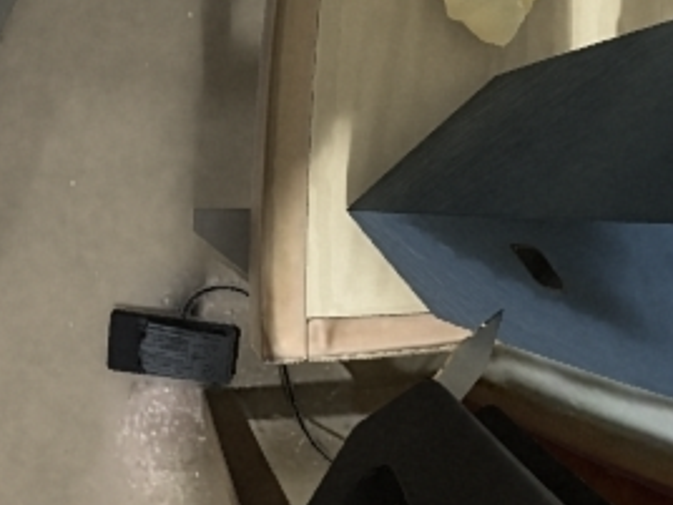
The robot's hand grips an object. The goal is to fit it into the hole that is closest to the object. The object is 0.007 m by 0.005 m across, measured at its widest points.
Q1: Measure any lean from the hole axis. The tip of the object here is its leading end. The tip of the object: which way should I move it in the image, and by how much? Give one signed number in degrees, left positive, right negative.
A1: -6°
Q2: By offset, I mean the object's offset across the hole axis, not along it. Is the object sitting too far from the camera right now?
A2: Yes
